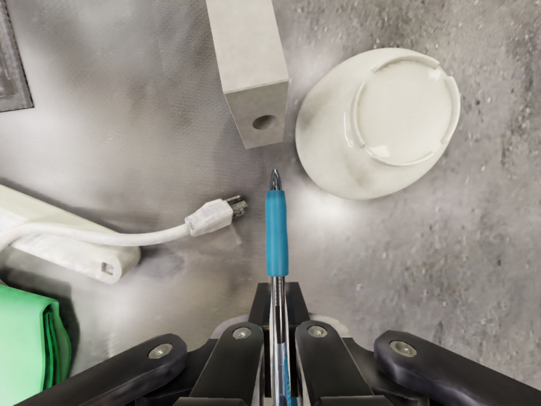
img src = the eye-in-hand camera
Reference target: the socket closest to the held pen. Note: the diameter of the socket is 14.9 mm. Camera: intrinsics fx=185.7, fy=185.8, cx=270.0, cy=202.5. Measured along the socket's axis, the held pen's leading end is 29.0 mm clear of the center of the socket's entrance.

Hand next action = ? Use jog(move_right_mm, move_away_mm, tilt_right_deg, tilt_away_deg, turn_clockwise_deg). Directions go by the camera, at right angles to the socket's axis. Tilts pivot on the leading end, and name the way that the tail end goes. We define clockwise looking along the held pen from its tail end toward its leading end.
jog(0.0, 3.1, 10, 4, 0)

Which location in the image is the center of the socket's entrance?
[265, 122]

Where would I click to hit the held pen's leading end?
[274, 169]

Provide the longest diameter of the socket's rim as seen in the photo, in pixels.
26

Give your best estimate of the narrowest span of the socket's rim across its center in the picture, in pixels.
14

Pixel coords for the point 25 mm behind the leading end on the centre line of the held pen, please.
[276, 215]

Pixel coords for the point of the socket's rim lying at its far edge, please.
[266, 129]

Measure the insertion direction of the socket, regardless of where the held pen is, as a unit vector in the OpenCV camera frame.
[-0.20, -0.98, 0.10]

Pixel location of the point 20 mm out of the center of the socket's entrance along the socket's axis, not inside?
[272, 155]

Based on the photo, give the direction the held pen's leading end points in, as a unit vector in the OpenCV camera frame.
[-0.03, -0.99, 0.16]

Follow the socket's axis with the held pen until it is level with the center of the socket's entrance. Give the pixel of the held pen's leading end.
[264, 120]

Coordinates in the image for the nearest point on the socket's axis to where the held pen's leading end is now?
[275, 171]

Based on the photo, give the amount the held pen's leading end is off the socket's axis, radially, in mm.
3.1
